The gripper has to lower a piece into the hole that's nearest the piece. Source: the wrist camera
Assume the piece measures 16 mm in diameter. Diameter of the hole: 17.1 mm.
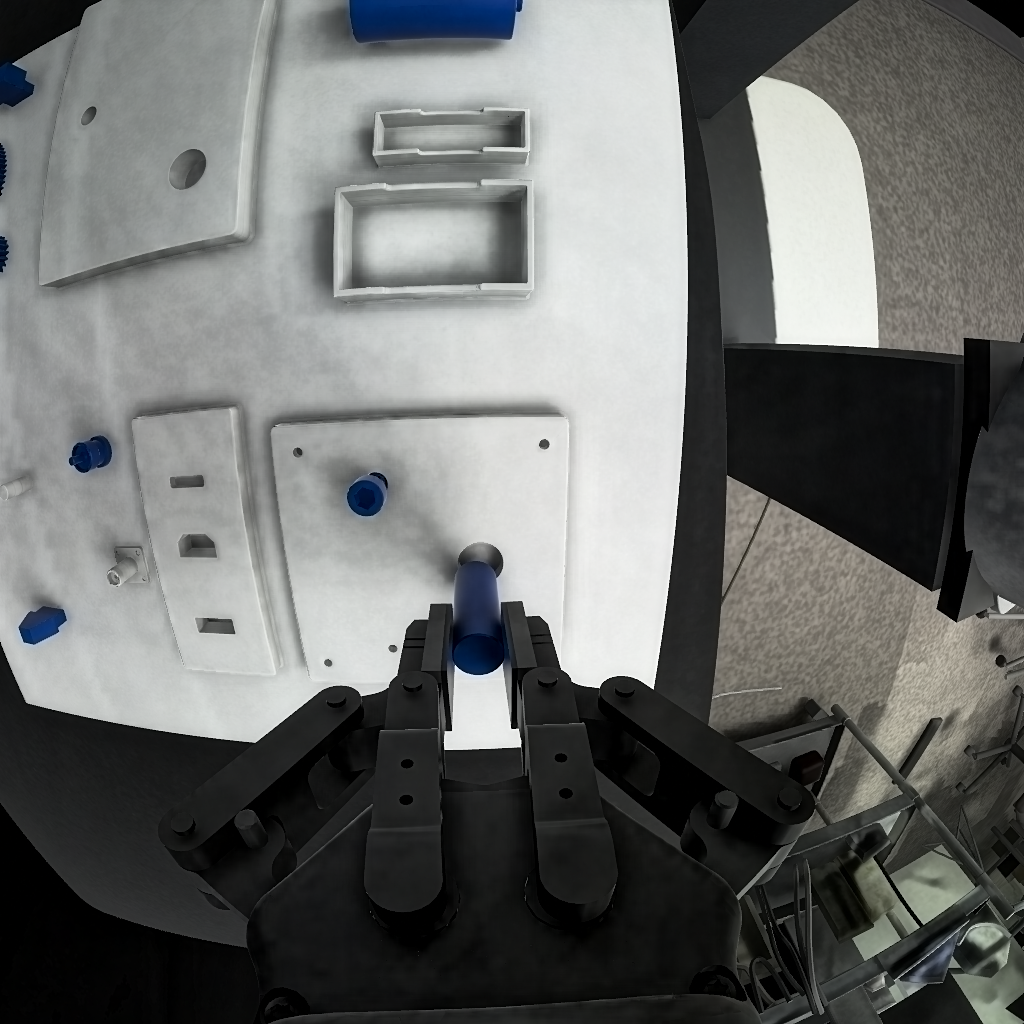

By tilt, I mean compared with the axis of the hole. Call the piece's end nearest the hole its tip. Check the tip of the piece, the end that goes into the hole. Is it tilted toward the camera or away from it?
Toward the camera

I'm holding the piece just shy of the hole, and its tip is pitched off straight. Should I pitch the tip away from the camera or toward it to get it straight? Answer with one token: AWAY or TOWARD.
AWAY

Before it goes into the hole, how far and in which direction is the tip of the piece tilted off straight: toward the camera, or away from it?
4° toward the camera

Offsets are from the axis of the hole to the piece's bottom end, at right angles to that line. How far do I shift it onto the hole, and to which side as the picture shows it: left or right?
2.2 mm to the right

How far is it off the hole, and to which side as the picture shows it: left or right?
2.2 mm to the left

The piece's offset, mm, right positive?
-2.2 mm

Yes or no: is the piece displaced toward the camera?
No

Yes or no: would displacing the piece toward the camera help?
Yes
